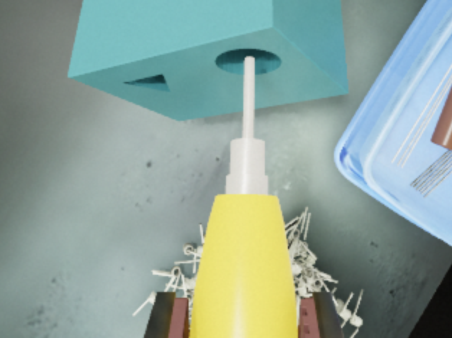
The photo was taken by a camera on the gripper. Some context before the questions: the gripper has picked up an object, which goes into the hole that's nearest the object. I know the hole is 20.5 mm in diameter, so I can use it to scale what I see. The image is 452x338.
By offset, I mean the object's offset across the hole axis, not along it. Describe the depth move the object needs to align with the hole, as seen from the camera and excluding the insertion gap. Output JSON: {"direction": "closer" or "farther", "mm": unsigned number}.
{"direction": "farther", "mm": 7.9}
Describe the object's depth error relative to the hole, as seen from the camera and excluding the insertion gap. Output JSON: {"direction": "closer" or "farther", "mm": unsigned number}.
{"direction": "closer", "mm": 7.9}
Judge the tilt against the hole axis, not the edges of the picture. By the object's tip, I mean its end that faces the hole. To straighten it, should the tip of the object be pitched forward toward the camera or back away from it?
The tip should be pitched back away from the camera.
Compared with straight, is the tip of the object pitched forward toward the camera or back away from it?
The tip is pitched forward toward the camera.
